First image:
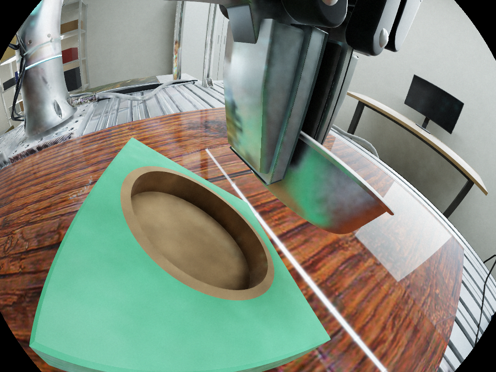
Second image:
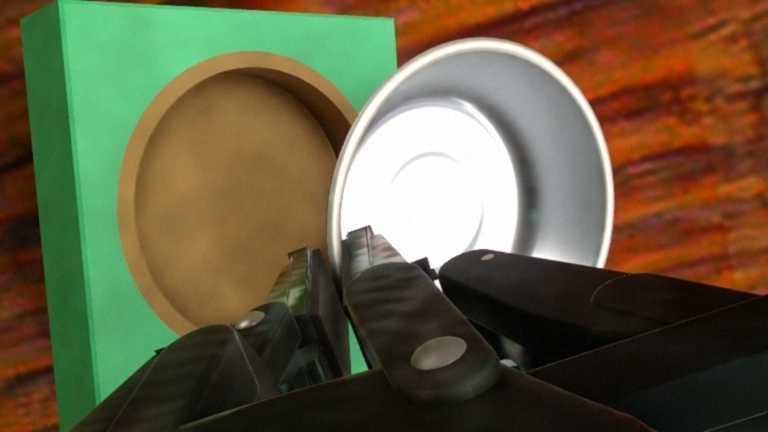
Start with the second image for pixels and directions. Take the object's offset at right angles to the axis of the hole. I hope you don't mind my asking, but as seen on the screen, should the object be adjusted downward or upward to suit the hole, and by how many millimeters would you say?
Upward, 0.8 mm
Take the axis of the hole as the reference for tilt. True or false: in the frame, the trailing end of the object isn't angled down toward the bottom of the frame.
False
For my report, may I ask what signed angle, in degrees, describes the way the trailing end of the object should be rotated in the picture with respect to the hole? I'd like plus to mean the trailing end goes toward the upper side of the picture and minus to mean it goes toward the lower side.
+6°
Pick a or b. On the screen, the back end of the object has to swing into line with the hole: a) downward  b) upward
b
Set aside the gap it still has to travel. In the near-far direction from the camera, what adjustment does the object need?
Move it nearer the camera.
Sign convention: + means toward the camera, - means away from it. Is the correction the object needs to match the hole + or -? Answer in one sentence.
The correction is +.
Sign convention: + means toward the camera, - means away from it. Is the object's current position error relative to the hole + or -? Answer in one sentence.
The error is -.
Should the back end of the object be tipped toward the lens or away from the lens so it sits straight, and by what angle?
Away from the lens, 8°
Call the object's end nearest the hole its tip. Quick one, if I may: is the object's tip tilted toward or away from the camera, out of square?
Away
